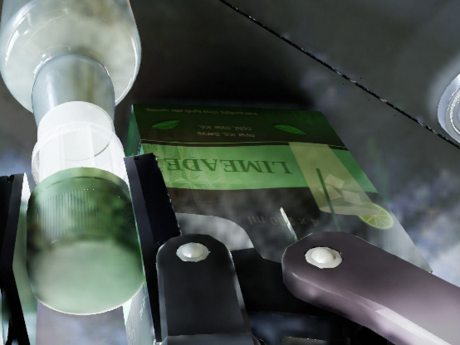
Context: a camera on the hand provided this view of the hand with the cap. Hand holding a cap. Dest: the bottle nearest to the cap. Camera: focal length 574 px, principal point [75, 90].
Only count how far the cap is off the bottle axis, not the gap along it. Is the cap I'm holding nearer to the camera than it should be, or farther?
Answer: It's nearer than it should be.
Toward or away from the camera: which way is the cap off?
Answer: Toward the camera
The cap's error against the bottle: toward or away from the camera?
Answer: Toward
